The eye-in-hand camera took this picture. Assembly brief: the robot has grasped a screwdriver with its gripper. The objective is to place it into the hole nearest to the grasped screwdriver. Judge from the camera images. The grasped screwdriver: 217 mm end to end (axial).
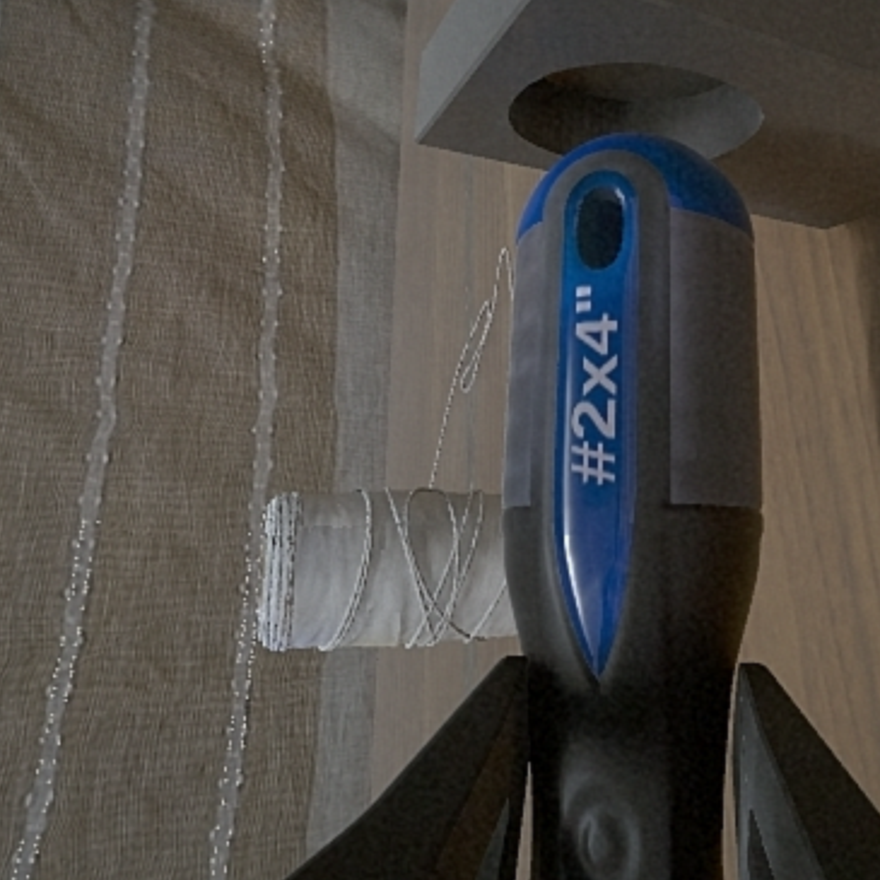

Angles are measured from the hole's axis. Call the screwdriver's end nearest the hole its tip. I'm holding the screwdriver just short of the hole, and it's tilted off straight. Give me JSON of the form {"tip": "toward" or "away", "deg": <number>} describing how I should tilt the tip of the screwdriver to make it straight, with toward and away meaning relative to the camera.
{"tip": "toward", "deg": 7}
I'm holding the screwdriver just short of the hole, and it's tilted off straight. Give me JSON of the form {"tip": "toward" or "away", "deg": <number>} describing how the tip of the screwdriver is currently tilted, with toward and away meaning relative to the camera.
{"tip": "away", "deg": 7}
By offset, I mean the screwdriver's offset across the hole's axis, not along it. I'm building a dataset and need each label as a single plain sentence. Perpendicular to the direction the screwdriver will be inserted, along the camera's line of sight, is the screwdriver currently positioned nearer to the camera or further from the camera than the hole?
It is positioned nearer to the camera.
